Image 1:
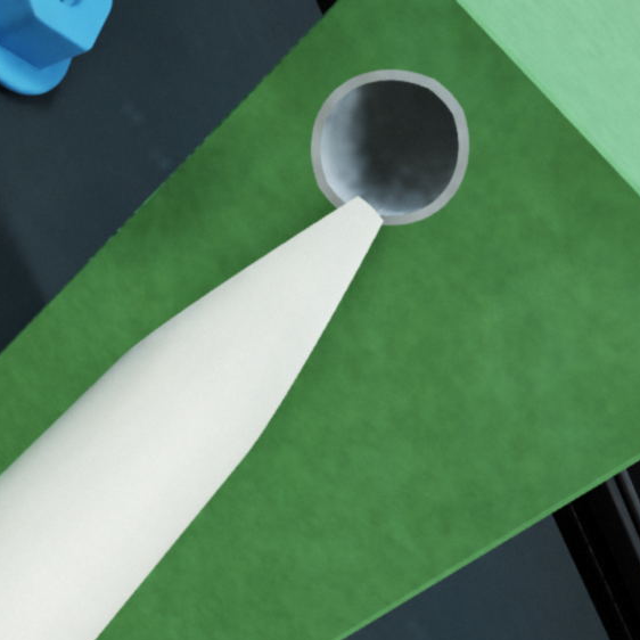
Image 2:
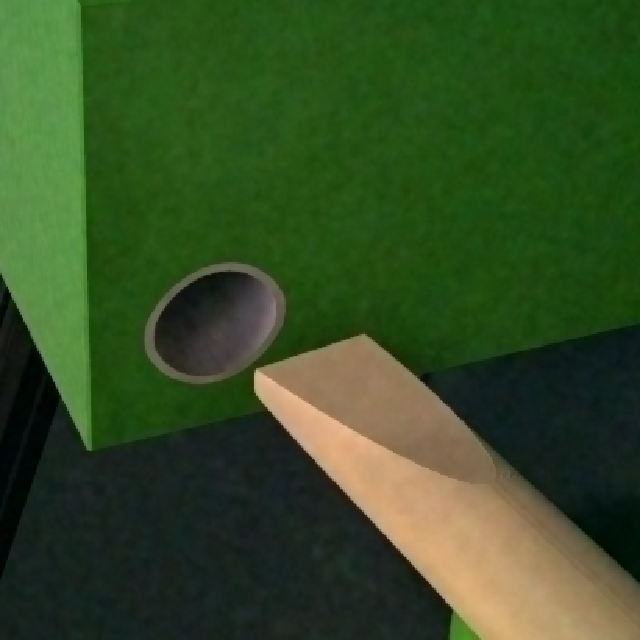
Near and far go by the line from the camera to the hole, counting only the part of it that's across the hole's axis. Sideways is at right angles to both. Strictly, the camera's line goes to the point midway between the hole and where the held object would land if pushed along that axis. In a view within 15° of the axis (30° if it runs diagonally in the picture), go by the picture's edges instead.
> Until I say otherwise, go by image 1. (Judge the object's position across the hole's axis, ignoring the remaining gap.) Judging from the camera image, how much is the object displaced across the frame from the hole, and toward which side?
0.8 mm toward the left
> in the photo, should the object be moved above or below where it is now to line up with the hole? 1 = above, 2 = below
1
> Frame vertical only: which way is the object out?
Toward the bottom
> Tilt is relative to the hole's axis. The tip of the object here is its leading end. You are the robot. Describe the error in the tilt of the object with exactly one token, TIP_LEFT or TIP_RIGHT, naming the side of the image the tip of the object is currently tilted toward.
TIP_RIGHT
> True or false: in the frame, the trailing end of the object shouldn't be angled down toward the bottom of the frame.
True
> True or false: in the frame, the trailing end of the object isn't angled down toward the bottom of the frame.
False
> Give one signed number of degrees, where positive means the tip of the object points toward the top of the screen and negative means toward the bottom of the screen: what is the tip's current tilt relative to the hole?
5
